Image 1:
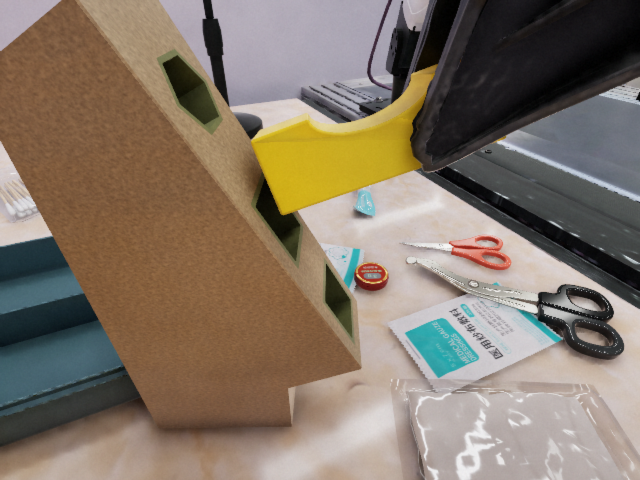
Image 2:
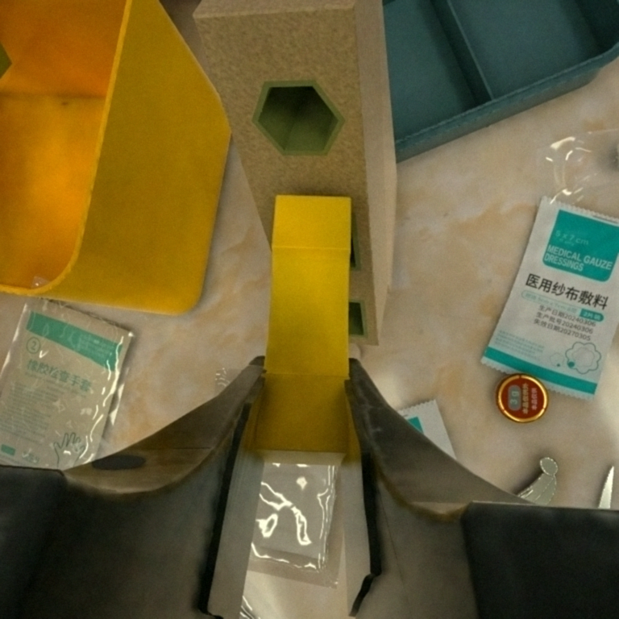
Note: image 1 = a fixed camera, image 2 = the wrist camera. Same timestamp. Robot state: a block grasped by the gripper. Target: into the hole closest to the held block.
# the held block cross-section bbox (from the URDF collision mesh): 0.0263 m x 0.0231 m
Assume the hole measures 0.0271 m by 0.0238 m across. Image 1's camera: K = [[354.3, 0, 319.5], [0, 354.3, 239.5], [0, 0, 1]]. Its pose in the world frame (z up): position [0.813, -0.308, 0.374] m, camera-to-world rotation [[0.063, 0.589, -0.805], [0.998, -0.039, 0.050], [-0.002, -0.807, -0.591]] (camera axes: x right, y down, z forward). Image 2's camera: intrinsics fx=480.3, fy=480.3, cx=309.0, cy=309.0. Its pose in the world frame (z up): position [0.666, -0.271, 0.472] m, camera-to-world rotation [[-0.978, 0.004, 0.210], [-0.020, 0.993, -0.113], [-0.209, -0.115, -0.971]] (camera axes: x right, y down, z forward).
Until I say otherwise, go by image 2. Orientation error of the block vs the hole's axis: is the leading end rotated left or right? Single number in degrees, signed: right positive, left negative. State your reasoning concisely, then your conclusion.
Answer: Leading end at [313, 219]
50 mm back along its center line: [306, 363]
If it were straight, that would be at [276, 350]
The difference has a component of 32.8 px right
At about 3.54 px/mm, that's 32.8 / 3.54 = 9.3 mm
Its back end leans asin(9.3 / 50) = 11° that way, so its leading end points left
Final answer: -11
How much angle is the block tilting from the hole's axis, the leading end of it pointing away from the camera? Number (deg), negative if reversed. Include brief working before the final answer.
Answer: If it were straight, the block would be seen about 48° from end-on
It's seen about 55° from end-on
Its back end leans 55 - 48 = 7° away from the camera, so its leading end points toward the camera
Final answer: -7
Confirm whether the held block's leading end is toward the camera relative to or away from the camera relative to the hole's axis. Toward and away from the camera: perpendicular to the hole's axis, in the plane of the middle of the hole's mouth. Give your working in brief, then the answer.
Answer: Image 2: leading end at [313, 219], hole at [321, 242]
Image 1: leading end at [269, 171], hole at [280, 217]
Let g be the gap along the axis, d the offset away from image 2's camera, and s the offset to the right in image 2
s ≈ -4.8 mm
In image 2 it looks -6.4 mm out along the axis: 0.77 g + 0.64 d + 0.01 s = -6.4
In image 1 it looks -16.1 mm across the axis (down is positive): 0.99 d - 0.16 s = -16.1
Solving: g = 5.9 mm, d = -17.0 mm
Final answer: Toward
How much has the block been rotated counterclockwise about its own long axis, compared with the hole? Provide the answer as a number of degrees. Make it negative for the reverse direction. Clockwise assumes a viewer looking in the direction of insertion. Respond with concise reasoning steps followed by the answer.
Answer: Across its leading end, its midline runs from [278, 218] to [347, 220]
Matched to the hole, that would run from [279, 222] to [347, 217]
So it's rolled about 10° clockwise
Final answer: -10
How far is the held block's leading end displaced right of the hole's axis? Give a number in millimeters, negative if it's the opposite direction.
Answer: -4.8
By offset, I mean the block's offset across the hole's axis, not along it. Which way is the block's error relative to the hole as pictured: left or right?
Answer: Left
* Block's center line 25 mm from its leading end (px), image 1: [336, 147]
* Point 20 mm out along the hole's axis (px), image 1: [327, 196]
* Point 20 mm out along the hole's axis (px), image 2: [310, 285]
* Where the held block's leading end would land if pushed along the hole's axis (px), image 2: [316, 207]
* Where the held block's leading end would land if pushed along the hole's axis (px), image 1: [255, 178]
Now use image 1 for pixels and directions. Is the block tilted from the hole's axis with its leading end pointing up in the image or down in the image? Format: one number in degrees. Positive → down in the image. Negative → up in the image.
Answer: -5
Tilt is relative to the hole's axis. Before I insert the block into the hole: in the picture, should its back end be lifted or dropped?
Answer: Lifted
